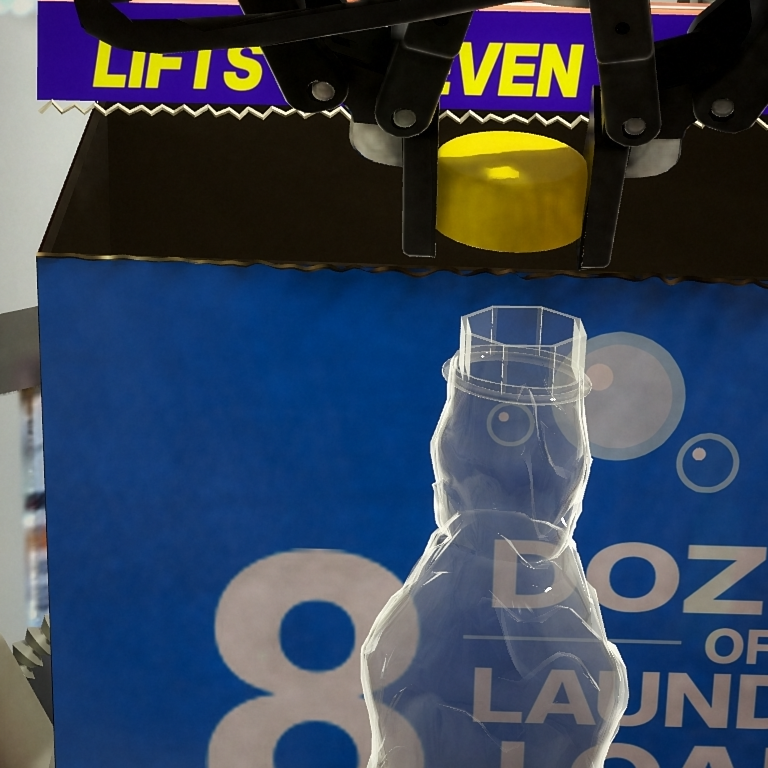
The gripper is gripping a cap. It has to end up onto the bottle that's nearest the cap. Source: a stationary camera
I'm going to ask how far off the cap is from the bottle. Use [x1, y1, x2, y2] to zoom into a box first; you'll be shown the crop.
[340, 80, 720, 460]
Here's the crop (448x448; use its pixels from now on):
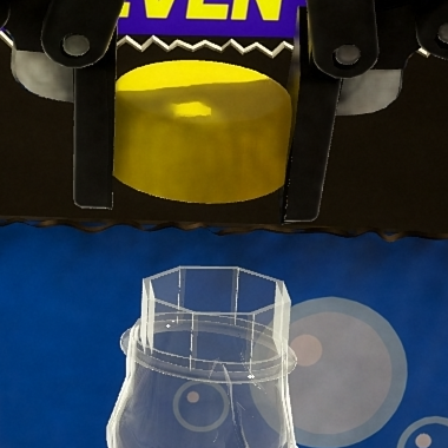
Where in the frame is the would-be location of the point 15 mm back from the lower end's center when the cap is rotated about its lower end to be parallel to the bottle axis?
[202, 91]
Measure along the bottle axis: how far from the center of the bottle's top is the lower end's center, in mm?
29 mm
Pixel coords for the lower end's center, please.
[197, 166]
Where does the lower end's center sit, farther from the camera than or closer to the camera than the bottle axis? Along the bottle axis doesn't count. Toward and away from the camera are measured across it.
closer
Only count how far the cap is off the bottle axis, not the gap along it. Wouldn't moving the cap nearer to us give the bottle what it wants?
No
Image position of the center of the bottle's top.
[216, 289]
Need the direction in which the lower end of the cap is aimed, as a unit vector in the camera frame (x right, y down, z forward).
[-0.03, 0.88, 0.48]
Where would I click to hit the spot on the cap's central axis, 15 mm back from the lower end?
[201, 94]
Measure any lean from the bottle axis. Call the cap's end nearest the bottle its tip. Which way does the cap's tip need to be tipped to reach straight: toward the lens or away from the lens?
Toward the lens, by 7.3°.
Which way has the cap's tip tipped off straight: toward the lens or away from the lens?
Away from the lens, by 7.3°.
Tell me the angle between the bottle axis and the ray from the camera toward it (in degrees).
70.5 deg
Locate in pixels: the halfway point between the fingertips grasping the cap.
[194, 187]
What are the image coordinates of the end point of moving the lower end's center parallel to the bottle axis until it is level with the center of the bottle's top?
[188, 309]
